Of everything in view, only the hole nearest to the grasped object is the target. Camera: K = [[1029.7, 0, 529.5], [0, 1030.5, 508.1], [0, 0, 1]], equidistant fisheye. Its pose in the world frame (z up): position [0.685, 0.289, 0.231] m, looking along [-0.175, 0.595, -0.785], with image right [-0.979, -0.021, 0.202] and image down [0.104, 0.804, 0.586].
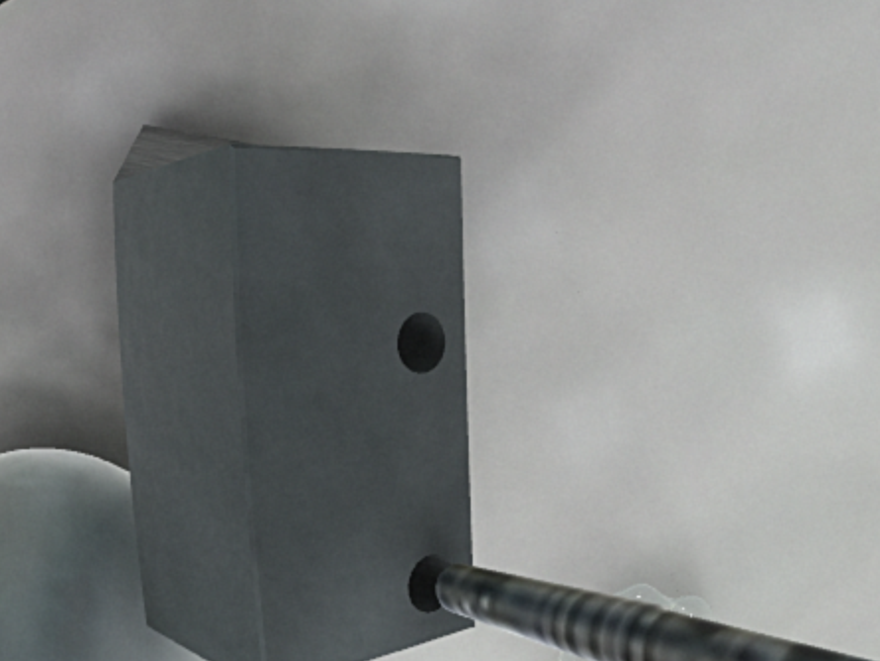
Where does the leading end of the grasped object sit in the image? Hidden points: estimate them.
[451, 586]

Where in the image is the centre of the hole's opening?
[431, 583]

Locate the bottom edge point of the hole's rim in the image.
[422, 612]

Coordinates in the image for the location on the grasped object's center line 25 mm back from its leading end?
[546, 612]

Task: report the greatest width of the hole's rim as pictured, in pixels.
59

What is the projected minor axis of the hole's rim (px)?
44

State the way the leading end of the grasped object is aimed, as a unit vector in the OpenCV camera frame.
[-0.65, -0.11, 0.75]

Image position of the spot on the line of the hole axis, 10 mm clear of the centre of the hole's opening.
[468, 594]

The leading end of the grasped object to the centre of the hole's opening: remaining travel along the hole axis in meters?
0.005 m

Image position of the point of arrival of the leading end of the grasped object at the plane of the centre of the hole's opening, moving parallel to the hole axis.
[432, 580]

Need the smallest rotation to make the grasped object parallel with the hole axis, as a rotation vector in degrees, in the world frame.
[-2, -3, -3]

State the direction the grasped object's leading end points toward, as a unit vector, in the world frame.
[0.49, 0.37, -0.79]

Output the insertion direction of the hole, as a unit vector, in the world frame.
[0.55, 0.31, -0.77]

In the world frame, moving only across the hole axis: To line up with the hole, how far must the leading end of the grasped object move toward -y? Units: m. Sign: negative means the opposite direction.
0.000

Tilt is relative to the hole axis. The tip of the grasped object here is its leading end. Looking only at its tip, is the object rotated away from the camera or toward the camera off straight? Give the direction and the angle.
Away from the camera, 5°

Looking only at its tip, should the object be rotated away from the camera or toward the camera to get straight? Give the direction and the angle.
Toward the camera, 5°

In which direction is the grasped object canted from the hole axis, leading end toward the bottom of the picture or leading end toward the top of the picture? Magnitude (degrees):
1° down
